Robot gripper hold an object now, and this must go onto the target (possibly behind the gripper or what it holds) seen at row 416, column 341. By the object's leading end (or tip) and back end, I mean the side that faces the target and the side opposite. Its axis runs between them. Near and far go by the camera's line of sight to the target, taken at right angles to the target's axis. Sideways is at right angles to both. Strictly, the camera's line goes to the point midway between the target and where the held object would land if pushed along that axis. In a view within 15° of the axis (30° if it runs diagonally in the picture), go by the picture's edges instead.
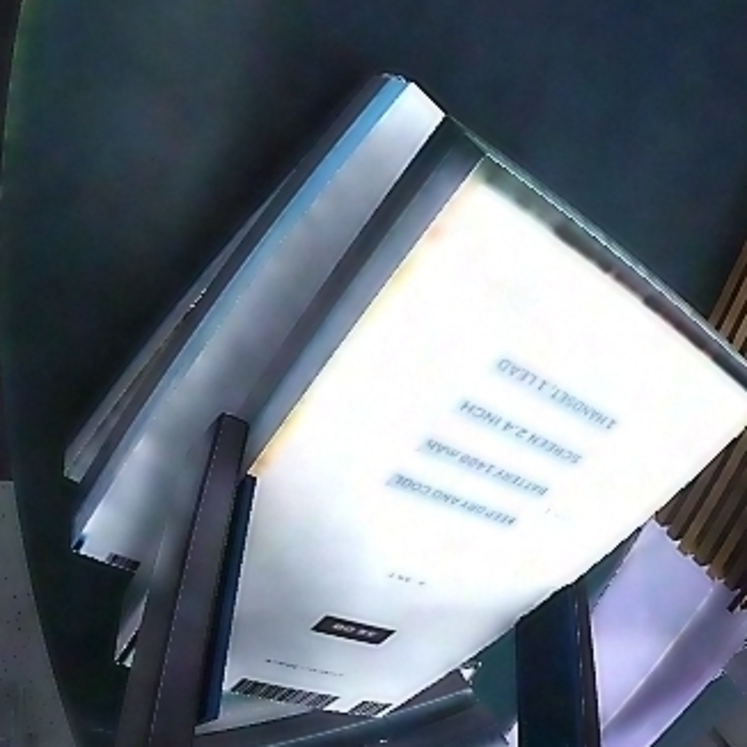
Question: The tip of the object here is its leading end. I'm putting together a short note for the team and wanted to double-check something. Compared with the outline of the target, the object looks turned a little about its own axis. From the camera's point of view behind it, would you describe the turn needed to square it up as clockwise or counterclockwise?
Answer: Clockwise

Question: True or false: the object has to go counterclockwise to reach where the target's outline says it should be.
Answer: False.

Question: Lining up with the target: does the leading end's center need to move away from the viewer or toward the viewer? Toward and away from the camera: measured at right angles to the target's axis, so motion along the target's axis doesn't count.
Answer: Toward

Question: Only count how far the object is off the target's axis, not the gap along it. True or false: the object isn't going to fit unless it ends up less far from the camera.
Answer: True

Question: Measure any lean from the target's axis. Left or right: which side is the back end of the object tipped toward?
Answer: Left

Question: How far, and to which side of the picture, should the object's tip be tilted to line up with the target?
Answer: 14° to the left

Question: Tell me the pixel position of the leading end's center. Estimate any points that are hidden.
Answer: [395, 487]

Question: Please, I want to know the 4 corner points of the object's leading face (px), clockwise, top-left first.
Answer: [446, 112], [721, 333], [370, 655], [124, 591]

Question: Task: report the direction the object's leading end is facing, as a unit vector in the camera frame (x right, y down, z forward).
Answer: [-0.15, -0.56, 0.82]

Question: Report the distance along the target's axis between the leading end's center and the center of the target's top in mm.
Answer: 27.7 mm

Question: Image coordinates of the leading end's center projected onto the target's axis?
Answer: [378, 480]

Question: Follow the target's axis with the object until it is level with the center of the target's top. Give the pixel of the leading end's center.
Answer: [357, 423]
